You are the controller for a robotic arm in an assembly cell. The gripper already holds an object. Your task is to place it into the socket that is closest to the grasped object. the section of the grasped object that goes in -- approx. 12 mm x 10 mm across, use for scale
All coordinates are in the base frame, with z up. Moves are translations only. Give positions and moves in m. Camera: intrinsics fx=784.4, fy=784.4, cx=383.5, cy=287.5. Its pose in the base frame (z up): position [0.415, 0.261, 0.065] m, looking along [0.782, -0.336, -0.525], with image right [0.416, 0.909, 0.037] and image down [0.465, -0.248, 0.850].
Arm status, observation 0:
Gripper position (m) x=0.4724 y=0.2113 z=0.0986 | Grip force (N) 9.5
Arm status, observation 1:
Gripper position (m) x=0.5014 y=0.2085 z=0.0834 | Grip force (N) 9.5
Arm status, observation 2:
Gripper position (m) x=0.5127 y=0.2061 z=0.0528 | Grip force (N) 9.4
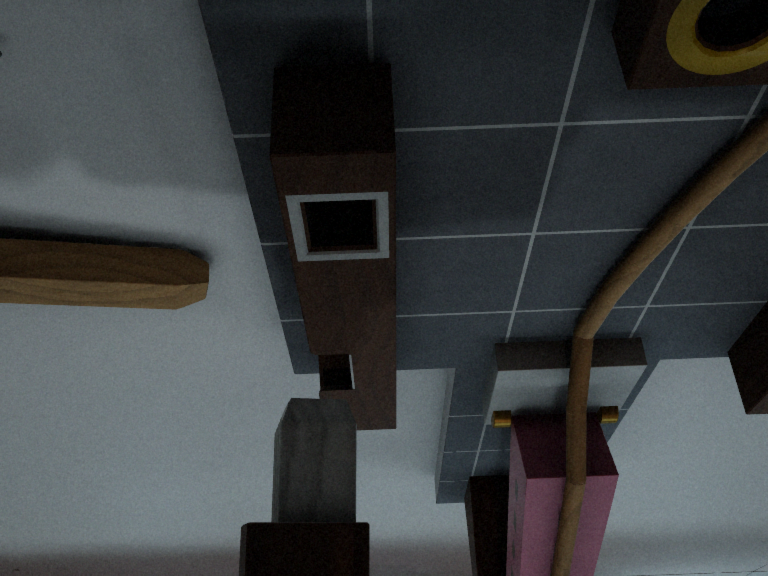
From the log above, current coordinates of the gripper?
x=0.5127 y=0.2061 z=0.0528

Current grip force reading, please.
9.4 N

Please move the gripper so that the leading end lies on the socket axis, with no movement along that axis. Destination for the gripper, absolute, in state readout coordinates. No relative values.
x=0.5148 y=0.2094 z=0.0528

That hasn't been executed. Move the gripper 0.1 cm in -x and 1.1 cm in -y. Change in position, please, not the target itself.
x=-0.0010 y=-0.0110 z=0.0000
